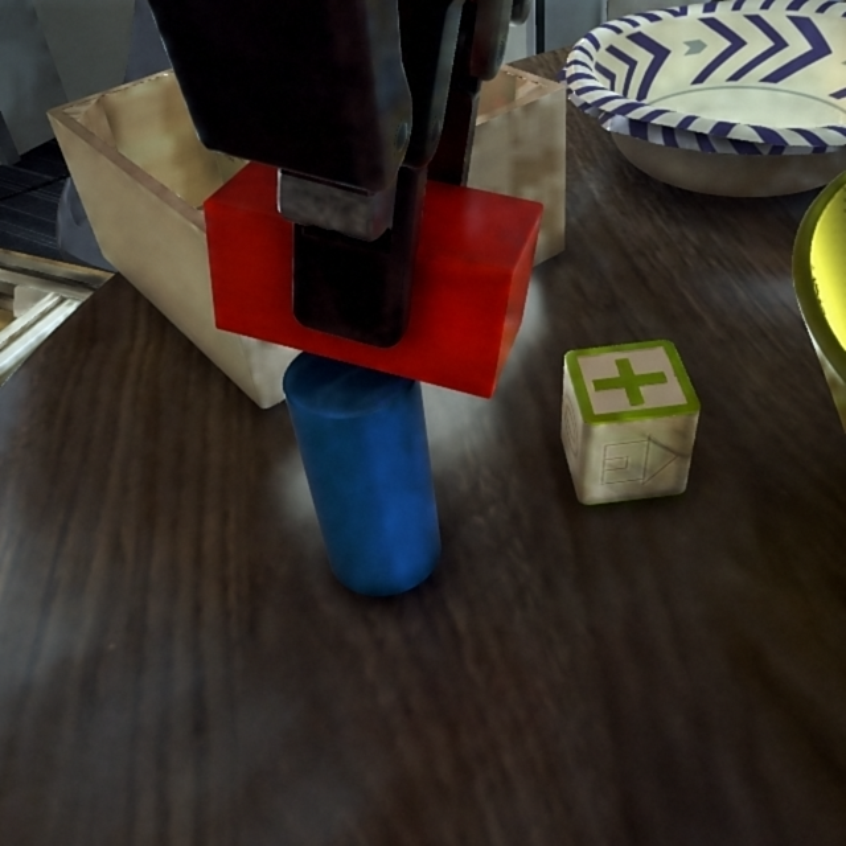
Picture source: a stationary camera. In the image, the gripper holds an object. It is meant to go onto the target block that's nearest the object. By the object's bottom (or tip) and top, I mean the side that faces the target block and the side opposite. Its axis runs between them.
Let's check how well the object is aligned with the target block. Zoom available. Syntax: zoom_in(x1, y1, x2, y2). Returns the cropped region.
zoom_in(80, 60, 560, 540)
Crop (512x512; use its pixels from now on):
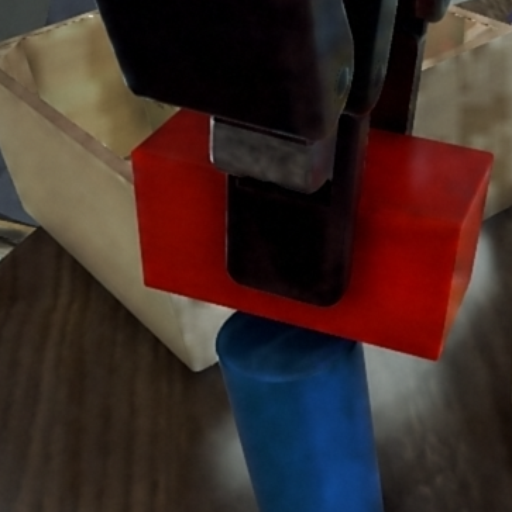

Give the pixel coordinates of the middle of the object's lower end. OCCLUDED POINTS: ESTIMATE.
(311, 284)

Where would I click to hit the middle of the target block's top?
(287, 333)

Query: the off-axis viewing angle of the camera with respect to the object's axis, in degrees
55°

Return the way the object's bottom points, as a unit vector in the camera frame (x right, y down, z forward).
[-0.09, 0.75, 0.65]

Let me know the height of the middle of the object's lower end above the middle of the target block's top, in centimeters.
0.67 cm

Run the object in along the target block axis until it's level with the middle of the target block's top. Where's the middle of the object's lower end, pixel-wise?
(315, 310)

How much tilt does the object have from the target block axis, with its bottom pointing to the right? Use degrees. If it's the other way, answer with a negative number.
-10

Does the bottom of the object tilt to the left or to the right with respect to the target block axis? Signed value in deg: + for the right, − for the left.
-10

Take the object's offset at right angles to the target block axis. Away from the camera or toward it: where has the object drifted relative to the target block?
Away from it

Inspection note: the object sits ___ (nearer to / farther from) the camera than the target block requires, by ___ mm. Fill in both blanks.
Farther from, 6.0 mm

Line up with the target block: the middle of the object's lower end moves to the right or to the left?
left

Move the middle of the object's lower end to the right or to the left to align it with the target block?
left
